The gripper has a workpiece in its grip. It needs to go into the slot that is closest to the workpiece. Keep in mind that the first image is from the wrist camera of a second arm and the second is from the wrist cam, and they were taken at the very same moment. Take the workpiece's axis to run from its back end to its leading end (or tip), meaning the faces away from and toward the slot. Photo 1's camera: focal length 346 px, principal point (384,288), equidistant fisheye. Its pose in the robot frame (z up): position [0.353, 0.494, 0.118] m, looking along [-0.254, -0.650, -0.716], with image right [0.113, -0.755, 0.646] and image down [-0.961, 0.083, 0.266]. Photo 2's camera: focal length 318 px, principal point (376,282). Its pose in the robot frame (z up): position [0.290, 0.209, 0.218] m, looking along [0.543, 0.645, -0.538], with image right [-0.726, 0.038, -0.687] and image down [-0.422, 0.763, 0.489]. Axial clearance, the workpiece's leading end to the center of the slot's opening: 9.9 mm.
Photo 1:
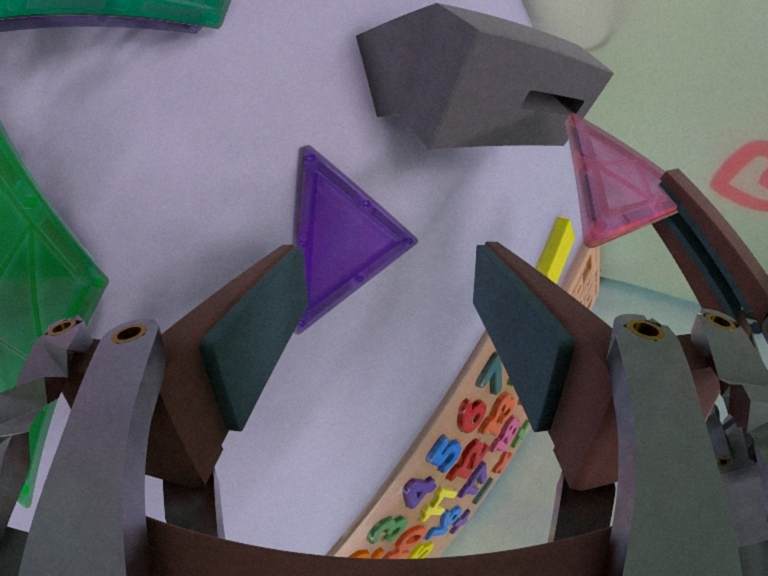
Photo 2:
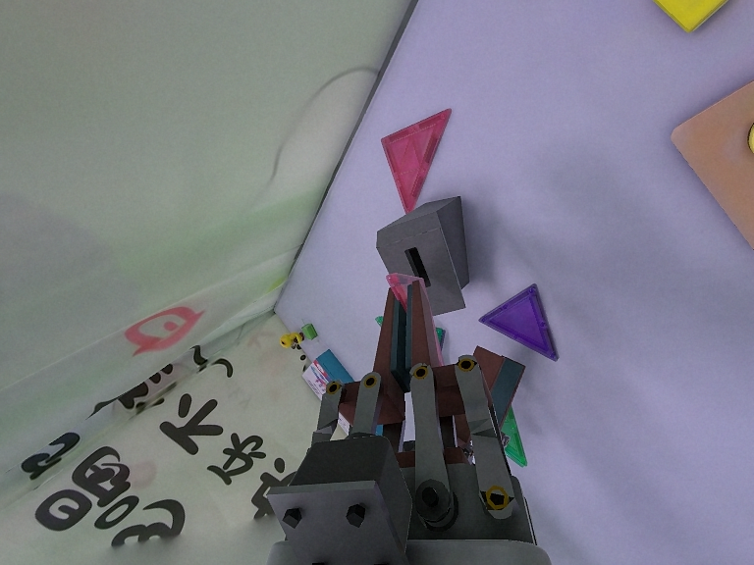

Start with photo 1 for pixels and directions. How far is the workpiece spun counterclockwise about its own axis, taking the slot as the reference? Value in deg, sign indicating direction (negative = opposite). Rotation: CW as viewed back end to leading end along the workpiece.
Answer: 1
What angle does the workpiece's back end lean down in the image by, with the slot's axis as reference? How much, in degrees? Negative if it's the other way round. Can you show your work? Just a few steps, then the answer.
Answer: Leading end at (568,117)
50 mm back along its center line: (657,210)
If it were straight, that would be at (652,216)
The difference has a component of 7.7 px up in the image
At about 2.65 px/mm, that's 7.7 / 2.65 = 2.9 mm
Its back end leans asin(2.9 / 50) = 3° that way, so its leading end points down in the image
=> -3
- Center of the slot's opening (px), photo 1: (555,104)
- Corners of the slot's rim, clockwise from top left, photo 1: (530,89), (585,100), (574,115), (519,109)
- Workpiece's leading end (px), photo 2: (419,279)
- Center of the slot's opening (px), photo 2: (418,269)
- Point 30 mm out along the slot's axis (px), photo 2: (421,295)
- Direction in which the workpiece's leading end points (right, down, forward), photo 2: [0.09, -0.66, 0.74]
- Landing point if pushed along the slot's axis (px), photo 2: (418,271)
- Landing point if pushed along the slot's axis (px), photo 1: (552,102)
